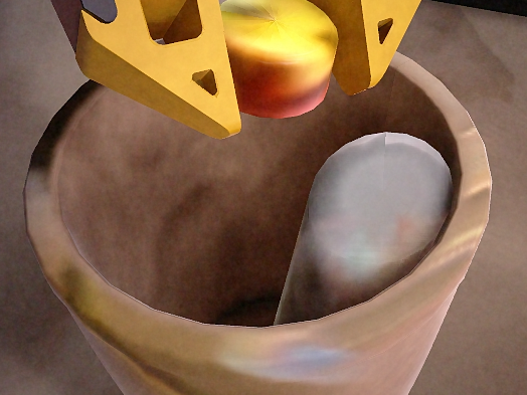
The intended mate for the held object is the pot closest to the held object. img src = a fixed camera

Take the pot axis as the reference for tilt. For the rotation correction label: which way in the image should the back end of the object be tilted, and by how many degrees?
Left, 8°
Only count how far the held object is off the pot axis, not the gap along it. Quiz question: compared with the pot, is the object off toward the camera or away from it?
Away from it
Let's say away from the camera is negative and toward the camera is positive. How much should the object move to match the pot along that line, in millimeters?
+0.7 mm
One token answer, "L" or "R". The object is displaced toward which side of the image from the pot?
R
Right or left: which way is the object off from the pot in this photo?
It's off to the right.
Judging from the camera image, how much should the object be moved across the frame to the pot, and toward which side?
2.1 mm toward the left
